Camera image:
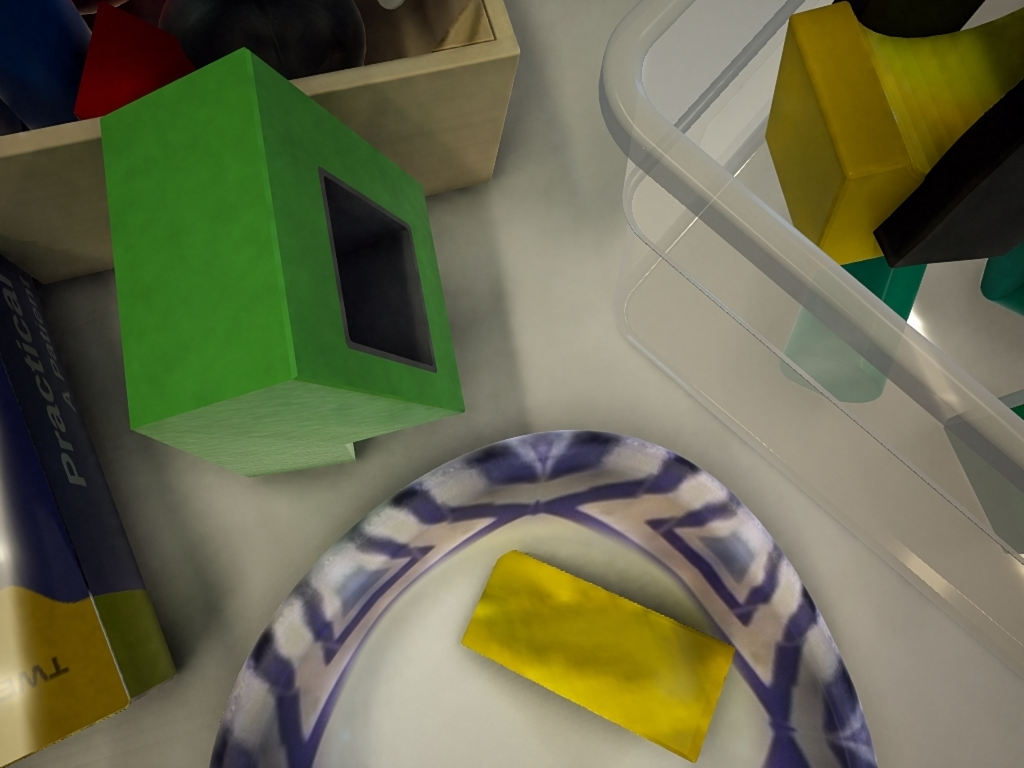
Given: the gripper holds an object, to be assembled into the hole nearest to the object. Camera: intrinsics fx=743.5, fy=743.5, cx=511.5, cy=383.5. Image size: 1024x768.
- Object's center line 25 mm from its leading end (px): (960, 114)
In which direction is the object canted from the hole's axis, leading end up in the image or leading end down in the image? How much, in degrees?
Up, 6°
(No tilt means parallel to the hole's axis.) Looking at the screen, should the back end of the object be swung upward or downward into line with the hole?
upward
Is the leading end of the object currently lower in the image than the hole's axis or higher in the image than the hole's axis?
Lower
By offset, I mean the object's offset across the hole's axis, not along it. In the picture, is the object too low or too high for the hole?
It's too low in the picture.
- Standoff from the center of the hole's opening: 75.4 mm
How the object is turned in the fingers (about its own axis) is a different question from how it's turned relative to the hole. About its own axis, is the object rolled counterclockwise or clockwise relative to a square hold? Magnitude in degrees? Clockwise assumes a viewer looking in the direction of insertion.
0°
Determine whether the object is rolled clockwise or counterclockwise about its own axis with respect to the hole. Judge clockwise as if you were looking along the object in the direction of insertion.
Clockwise
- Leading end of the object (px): (798, 153)
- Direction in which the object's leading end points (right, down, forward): [-0.97, 0.20, 0.13]
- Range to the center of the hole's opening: 14.4 cm
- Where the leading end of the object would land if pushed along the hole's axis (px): (395, 289)
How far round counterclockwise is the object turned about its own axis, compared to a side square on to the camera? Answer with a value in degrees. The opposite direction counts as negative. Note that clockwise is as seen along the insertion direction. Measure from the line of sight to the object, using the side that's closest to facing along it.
-32
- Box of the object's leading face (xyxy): [763, 13, 846, 273]
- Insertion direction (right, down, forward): [-0.91, 0.25, 0.32]
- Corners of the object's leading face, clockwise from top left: (788, 13), (846, 176), (807, 273), (763, 135)
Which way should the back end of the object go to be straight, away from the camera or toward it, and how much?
Toward the camera, 10 degrees.
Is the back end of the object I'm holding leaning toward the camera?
No.
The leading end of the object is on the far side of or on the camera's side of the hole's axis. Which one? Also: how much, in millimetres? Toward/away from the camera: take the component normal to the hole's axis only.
Far side, 3.5 mm
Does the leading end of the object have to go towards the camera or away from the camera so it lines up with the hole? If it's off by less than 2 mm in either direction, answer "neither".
Towards
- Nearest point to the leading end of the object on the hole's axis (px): (796, 135)
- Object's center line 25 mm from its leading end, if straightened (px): (970, 95)
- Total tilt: 12°
